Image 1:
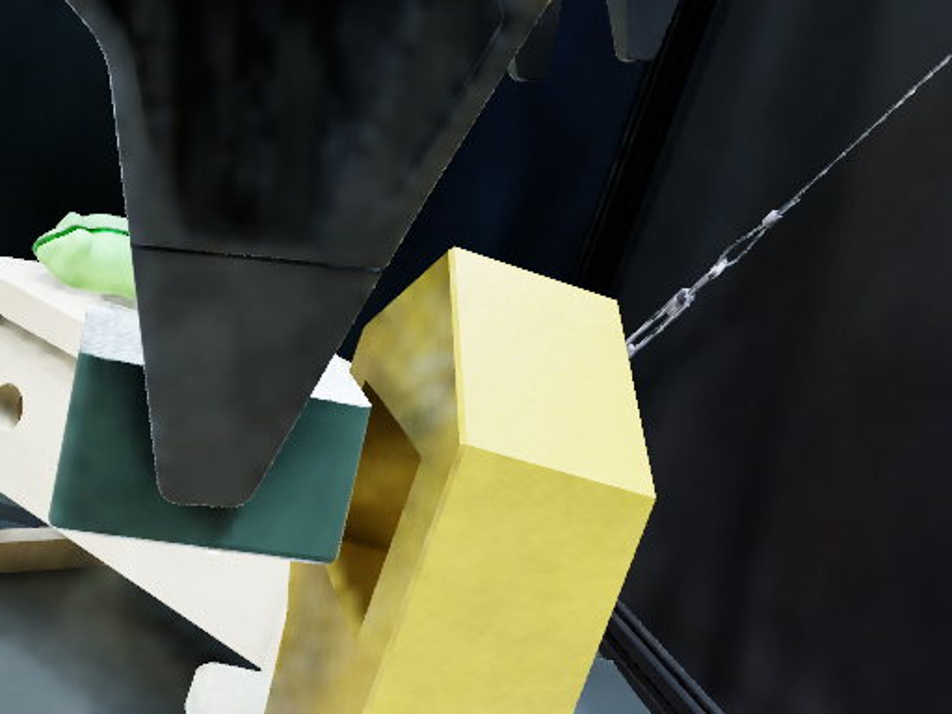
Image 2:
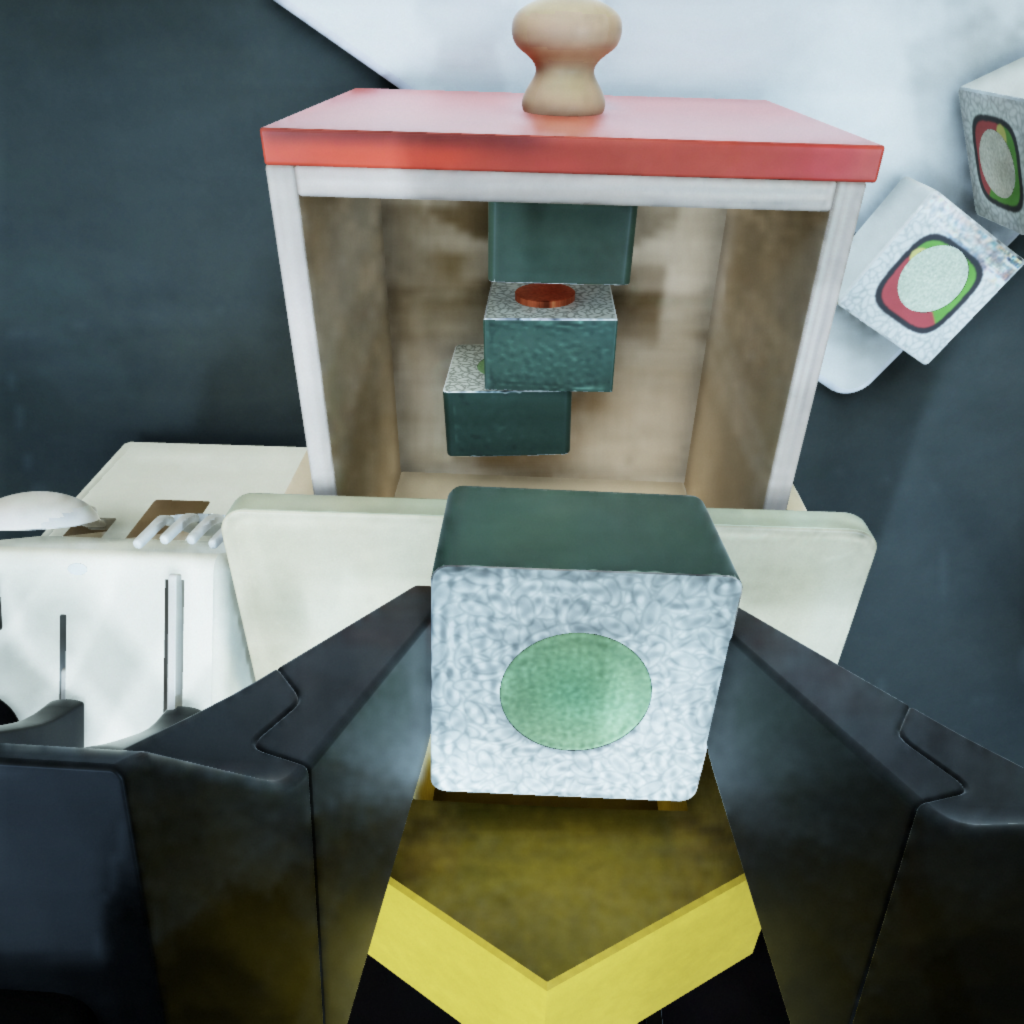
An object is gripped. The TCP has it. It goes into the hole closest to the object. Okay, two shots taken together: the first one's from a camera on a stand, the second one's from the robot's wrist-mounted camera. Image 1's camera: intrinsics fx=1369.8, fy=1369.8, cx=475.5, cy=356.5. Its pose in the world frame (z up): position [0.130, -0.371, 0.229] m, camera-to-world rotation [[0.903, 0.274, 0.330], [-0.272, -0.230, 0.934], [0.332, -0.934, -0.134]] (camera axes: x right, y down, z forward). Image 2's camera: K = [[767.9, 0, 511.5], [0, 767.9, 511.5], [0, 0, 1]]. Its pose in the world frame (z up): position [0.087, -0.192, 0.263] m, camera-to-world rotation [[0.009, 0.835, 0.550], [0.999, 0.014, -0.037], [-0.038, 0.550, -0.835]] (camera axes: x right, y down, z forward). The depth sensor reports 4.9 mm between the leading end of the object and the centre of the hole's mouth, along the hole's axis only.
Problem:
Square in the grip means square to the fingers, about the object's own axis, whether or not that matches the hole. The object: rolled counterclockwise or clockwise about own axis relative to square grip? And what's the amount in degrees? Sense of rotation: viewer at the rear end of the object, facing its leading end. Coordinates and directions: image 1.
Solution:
1 degree counterclockwise
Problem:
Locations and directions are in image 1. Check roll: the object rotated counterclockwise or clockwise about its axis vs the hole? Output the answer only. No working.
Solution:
counterclockwise
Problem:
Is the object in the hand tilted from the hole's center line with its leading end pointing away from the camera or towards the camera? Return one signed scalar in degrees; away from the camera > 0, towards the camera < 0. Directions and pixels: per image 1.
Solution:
-3
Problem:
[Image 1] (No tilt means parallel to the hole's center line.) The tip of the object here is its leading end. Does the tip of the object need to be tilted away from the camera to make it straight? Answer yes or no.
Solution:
yes
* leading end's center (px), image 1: [339, 451]
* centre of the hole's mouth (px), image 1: [361, 498]
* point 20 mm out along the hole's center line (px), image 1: [224, 462]
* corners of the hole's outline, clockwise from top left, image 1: [366, 377], [422, 456], [355, 643], [312, 532]
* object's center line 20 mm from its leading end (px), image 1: [196, 428]
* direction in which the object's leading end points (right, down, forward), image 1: [0.95, 0.18, 0.27]
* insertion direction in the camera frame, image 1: [0.91, 0.28, 0.31]
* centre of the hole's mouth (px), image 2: [549, 735]
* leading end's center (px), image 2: [560, 742]
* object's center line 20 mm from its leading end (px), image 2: [569, 633]
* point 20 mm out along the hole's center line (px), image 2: [554, 642]
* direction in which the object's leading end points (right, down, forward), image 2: [-0.04, 0.89, 0.45]
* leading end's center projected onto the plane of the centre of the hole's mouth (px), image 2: [558, 763]
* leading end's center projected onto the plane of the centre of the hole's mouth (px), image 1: [371, 460]
